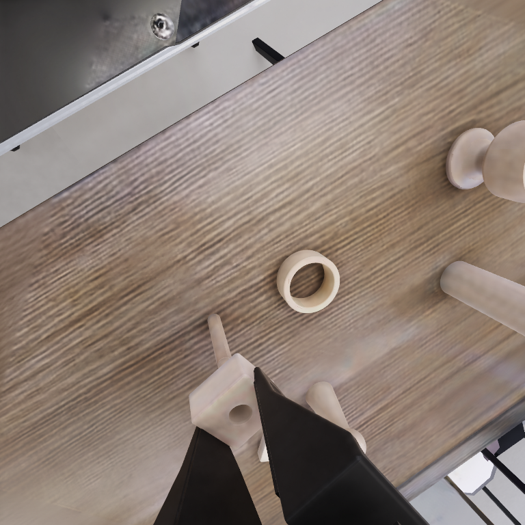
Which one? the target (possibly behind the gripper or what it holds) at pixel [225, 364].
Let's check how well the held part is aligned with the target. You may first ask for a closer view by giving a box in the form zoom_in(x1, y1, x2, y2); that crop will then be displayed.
zoom_in(160, 310, 300, 450)
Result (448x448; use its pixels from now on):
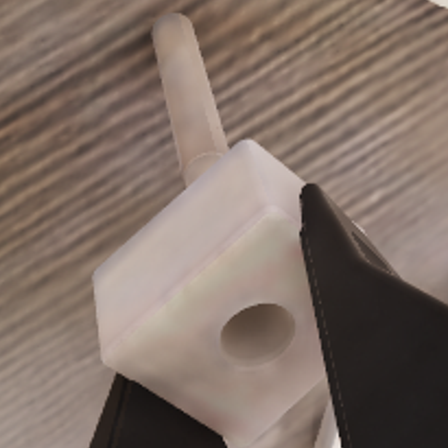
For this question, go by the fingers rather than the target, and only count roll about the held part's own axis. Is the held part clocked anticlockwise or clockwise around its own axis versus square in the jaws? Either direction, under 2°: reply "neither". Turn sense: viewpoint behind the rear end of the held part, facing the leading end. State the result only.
neither
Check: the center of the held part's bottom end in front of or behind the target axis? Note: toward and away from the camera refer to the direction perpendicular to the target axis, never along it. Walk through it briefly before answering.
Leading end at (233, 253), target at (208, 175)
Gap along the axis ≈ 23.1 mm
Pushed straight on, it lands at (208, 158)
Its miss has a component of 16.7 px toward the viewer
Scale that way ≈ 4.93 px/mm
Offset = 16.7 / 4.93 = 3.4 mm
Answer: In front
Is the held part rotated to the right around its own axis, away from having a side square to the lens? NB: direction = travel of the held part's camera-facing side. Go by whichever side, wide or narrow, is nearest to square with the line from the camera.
No
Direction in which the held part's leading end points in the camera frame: [-0.29, -0.33, 0.90]
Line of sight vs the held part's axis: 43°
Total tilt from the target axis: 2°
